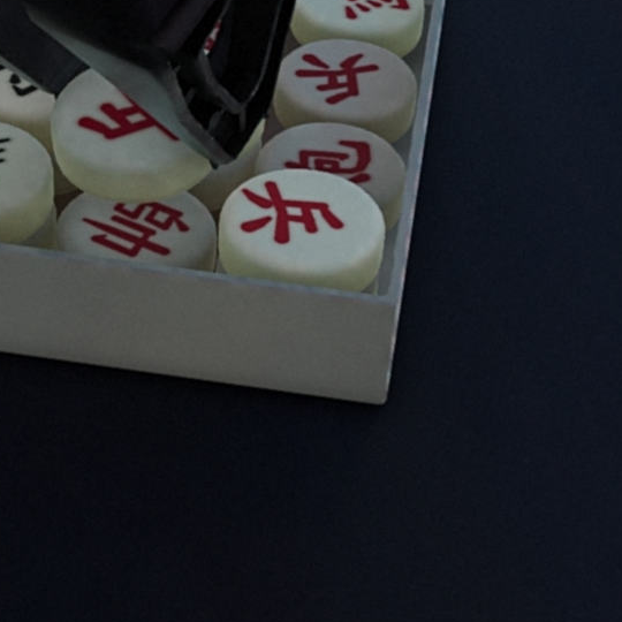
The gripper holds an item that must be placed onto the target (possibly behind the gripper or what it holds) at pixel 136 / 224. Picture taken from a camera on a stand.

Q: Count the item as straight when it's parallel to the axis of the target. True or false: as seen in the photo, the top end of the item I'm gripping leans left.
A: True
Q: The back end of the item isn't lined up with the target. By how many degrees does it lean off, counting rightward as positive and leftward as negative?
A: -4°
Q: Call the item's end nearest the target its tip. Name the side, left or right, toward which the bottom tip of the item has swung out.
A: right
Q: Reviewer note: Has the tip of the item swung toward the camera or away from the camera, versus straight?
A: The tip has swung 7° away from the camera.
